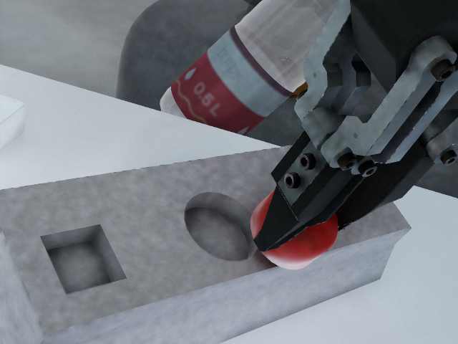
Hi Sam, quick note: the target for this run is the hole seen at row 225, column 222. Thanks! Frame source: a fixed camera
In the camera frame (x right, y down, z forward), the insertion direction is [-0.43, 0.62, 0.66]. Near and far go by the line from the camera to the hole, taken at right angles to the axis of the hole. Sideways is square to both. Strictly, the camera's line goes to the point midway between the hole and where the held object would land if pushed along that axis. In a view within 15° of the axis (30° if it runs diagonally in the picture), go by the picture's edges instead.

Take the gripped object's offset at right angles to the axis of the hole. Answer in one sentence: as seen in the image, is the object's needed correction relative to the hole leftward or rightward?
Its needed correction is leftward.

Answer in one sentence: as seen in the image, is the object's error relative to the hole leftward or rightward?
Its error is rightward.
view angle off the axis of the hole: 45°
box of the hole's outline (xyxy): [184, 191, 260, 261]
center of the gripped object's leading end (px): (283, 234)
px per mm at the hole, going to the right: 2.5

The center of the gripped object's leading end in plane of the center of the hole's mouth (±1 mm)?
no

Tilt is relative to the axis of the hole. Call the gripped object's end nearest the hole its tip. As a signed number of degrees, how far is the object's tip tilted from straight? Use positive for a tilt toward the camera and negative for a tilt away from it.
-4°
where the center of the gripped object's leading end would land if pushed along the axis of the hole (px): (276, 242)

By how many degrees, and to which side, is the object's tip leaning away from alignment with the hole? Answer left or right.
7 degrees, left

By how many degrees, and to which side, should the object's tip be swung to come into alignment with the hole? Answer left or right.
7 degrees, right
